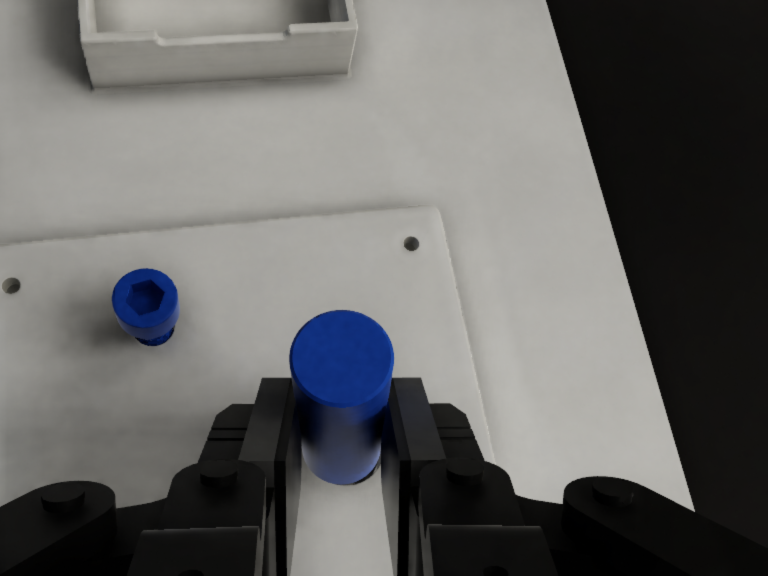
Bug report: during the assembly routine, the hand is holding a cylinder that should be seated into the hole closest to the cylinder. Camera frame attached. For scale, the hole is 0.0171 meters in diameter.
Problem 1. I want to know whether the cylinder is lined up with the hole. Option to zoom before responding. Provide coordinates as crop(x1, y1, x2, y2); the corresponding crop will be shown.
crop(220, 346, 450, 576)
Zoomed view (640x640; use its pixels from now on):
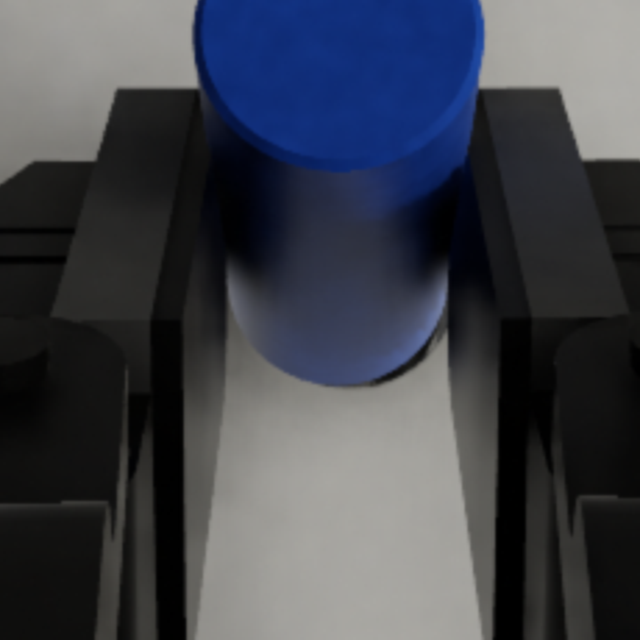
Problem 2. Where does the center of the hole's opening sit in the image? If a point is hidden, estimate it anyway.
(348,275)
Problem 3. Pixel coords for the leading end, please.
(338,277)
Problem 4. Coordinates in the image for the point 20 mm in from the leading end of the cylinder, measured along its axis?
(338,193)
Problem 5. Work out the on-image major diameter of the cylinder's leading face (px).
220
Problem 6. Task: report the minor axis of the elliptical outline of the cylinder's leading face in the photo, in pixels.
212
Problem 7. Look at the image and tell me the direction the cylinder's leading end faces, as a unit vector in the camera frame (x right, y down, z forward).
[-0.04, 0.44, 0.90]
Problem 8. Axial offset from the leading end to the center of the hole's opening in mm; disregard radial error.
Hard to tell from nearly end-on: probably 0 to 18 mm. A look from the side would help.
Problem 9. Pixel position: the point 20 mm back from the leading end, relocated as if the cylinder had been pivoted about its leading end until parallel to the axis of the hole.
(373,221)
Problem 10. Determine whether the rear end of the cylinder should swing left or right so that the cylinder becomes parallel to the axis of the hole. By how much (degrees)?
7 deg right
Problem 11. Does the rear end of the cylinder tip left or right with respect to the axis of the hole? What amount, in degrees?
7 deg left
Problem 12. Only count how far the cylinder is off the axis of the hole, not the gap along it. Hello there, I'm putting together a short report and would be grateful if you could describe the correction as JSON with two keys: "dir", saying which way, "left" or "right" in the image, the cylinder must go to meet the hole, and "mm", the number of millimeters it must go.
{"dir": "right", "mm": 2.0}
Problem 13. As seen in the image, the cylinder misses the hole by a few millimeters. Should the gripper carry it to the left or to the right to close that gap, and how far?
To the right, 2.0 mm
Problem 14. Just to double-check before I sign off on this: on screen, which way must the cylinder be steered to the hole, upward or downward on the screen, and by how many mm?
Upward, 2.2 mm
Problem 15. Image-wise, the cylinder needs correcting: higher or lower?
Higher
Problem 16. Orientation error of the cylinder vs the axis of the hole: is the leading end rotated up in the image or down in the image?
down
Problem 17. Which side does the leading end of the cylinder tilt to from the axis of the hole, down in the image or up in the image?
down
